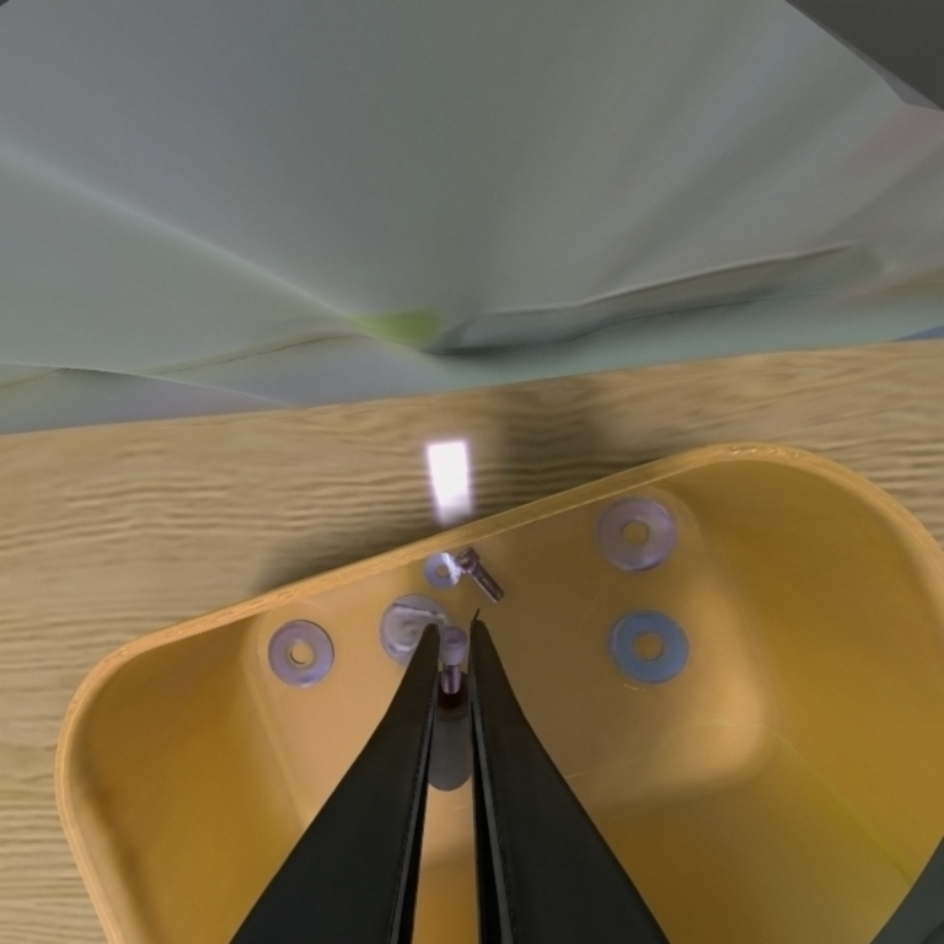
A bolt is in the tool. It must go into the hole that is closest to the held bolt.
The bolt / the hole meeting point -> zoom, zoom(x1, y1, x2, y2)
zoom(400, 590, 550, 740)
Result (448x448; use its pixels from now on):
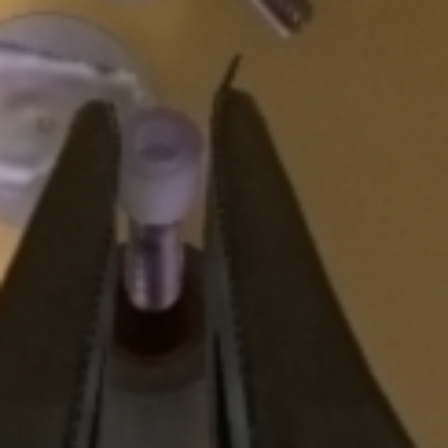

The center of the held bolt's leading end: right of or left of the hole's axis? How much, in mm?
right, 0.1 mm

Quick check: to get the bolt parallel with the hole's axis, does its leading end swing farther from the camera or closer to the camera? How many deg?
closer, 8 degrees

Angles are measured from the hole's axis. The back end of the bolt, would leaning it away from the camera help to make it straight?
Yes
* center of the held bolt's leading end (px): [153, 285]
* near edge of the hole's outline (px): [150, 357]
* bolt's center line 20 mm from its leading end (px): [158, 157]
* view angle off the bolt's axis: 33 degrees
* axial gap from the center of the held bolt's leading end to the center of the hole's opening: 3.4 mm
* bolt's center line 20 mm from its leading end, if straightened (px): [158, 137]
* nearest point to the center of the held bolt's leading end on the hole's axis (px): [152, 284]
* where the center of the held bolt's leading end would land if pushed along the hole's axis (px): [152, 309]
